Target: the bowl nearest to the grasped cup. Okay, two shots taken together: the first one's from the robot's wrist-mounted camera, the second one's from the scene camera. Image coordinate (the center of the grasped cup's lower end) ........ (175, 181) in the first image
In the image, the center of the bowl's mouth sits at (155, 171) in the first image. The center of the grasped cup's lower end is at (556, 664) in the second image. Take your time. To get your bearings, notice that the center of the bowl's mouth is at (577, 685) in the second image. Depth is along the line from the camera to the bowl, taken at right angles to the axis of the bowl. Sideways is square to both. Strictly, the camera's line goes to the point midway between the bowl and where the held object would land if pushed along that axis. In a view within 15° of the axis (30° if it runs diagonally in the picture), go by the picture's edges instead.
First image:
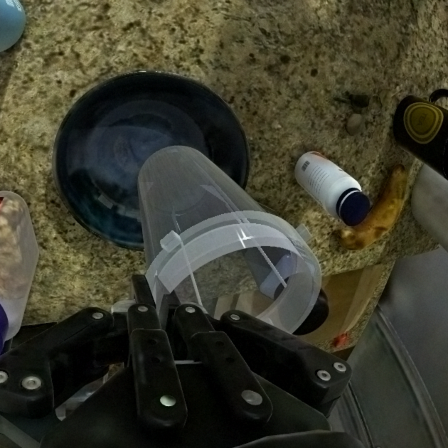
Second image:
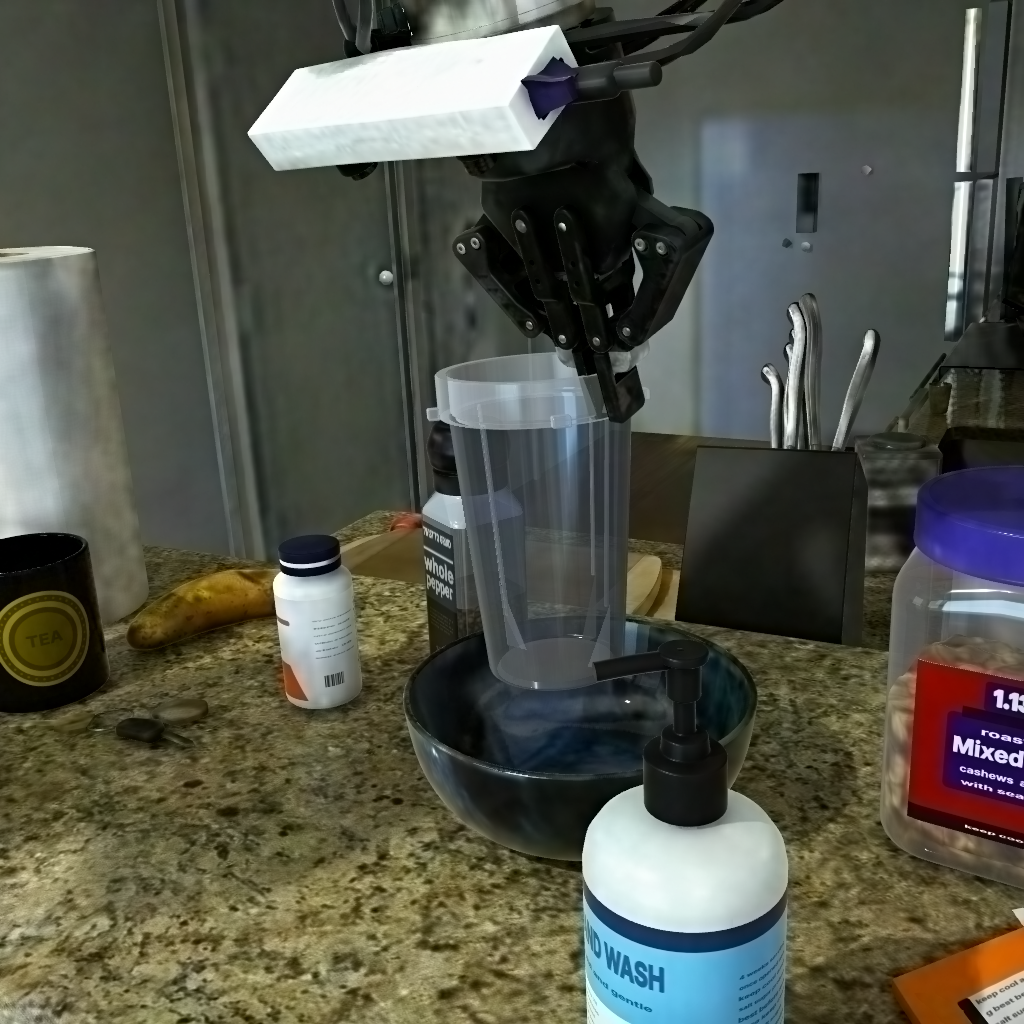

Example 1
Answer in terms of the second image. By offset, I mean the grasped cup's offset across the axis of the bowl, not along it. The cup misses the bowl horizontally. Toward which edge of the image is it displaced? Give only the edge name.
left

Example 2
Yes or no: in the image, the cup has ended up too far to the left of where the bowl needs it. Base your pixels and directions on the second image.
Yes

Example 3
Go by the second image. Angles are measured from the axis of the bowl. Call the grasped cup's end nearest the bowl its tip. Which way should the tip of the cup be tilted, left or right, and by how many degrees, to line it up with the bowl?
Left, 1.6 degrees

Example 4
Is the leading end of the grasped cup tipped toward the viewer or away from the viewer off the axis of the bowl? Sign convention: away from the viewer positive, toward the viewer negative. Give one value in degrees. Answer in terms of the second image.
-2.4

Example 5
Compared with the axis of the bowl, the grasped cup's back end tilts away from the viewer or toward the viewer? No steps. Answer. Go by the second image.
Away

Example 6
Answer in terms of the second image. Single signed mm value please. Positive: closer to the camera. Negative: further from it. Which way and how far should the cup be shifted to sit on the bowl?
18
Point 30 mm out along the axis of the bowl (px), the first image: (160, 184)
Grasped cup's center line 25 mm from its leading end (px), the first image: (182, 194)
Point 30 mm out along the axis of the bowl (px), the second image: (575, 632)
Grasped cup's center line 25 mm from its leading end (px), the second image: (554, 620)
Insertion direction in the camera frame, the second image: [0.05, 0.95, 0.31]
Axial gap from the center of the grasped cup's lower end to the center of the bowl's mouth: 4 mm
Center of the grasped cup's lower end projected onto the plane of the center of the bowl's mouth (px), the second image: (557, 670)
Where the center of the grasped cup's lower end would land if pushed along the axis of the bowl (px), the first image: (175, 180)
